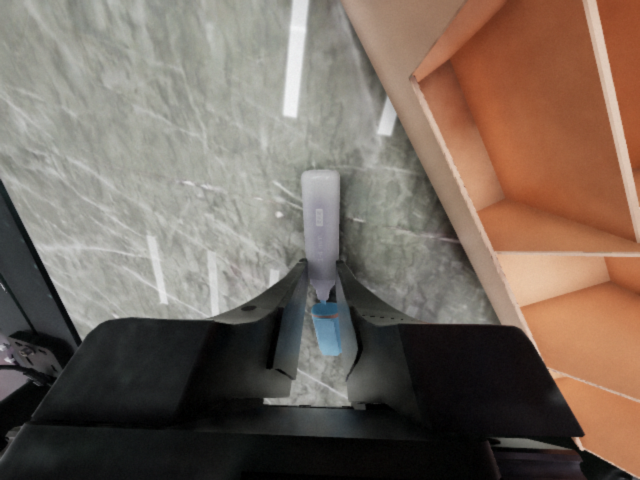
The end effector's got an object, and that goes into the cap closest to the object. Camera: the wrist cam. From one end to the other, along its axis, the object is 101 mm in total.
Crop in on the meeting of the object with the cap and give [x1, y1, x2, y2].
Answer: [290, 230, 390, 330]
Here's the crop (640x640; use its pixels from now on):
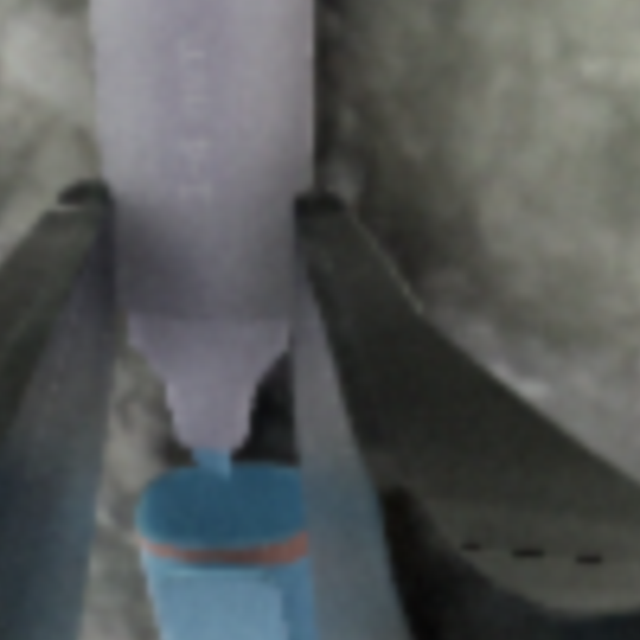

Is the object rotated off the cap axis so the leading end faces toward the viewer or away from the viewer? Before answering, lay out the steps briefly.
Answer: If it were straight, the object would be seen about 51° from end-on
It's seen about 48° from end-on
Its back end leans 51 - 48 = 3° toward the viewer, so its leading end points away from the viewer
So: Away

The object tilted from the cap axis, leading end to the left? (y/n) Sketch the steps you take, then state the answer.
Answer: Leading end at (219, 472)
50 mm back along its center line: (213, 114)
If it were straight, that would be at (150, 113)
The difference has a component of 61.1 px to the right
At about 9.11 px/mm, that's 61.1 / 9.11 = 6.7 mm
Its back end leans asin(6.7 / 50) = 8° that way, so its leading end points to the left
So: Yes

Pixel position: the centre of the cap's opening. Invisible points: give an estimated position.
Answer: (225, 503)

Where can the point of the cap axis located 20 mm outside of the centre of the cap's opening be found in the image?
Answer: (200, 373)

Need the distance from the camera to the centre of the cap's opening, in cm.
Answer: 17.4 cm

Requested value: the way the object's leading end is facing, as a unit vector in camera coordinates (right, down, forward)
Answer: [0.02, 0.91, 0.41]

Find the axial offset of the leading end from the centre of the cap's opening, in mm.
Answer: 5.1

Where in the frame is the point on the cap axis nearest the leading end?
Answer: (219, 471)

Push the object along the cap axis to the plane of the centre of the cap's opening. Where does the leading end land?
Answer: (225, 504)
